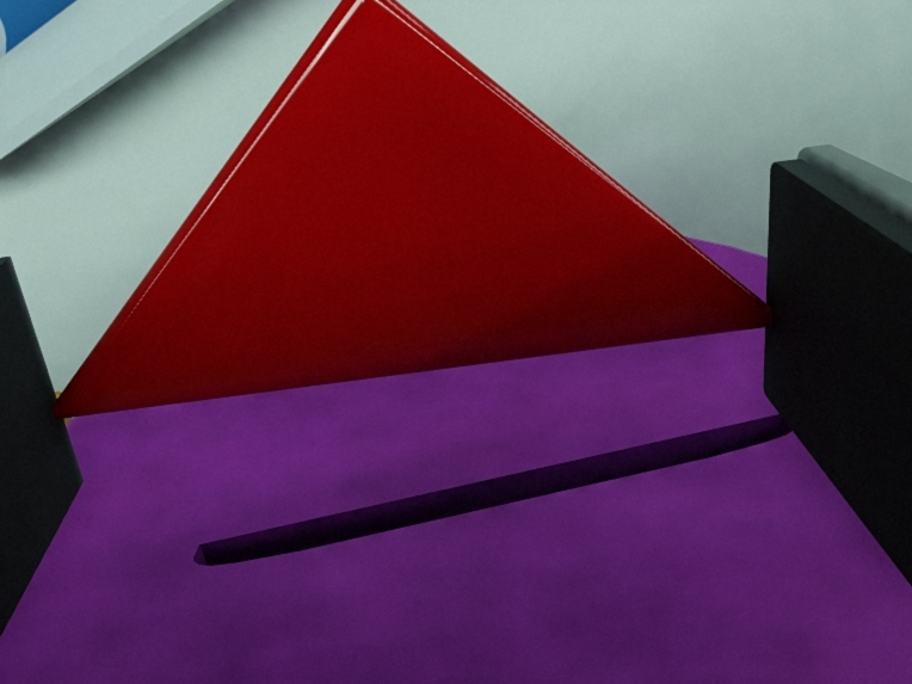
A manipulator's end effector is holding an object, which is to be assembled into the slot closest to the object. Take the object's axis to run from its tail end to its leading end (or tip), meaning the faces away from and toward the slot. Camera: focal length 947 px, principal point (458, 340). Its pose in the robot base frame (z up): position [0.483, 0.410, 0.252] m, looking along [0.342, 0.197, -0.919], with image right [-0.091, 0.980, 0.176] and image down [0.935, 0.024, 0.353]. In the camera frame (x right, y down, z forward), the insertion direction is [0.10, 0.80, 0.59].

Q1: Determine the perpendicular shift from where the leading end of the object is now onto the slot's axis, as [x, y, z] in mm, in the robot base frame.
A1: [-3.7, 9.0, -5.7]

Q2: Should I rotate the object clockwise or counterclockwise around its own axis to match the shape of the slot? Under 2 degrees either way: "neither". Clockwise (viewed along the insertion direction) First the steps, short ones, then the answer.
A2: Across its leading end, its midline runs from (58, 417) to (774, 324)
Matched to the slot, that would run from (47, 440) to (756, 307)
So it's rolled about 7° clockwise
Answer: counterclockwise

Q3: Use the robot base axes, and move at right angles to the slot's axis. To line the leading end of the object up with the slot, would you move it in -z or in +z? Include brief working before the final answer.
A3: Move right ≈ 8.7 mm, along [-0.21, 0.97, 0.13]
Move away from the camera ≈ 7.1 mm, along [-0.27, 0.07, -0.96]
z: 8.7 × 0.13 + 7.1 × -0.96 = -5.7 mm
Answer: -z

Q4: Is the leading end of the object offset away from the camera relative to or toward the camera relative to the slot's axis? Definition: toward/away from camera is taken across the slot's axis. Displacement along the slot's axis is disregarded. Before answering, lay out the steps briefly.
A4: Leading end at (418, 370), slot at (505, 489)
Gap along the axis ≈ 27.7 mm
Pushed straight in, it lands at (445, 537)
Its miss has a component of 39.5 px toward the camera
Scale that way ≈ 5.57 px/mm
Offset = 39.5 / 5.57 = 7.1 mm
Answer: toward

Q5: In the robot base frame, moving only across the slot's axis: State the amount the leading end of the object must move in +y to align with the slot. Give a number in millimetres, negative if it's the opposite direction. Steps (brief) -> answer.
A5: Move right ≈ 8.7 mm, along [-0.21, 0.97, 0.13]
Move away from the camera ≈ 7.1 mm, along [-0.27, 0.07, -0.96]
y: 8.7 × 0.97 + 7.1 × 0.07 = 8.9 mm
Answer: 8.9

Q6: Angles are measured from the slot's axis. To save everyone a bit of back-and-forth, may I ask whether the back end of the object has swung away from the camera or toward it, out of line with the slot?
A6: Away

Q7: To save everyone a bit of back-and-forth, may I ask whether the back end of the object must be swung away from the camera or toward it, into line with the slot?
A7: Toward

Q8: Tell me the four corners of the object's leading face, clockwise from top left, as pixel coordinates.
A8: (61, 410), (769, 319), (778, 330), (54, 424)

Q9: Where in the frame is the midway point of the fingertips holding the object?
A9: (412, 326)

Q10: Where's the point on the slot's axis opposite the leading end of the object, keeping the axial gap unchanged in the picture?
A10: (489, 324)
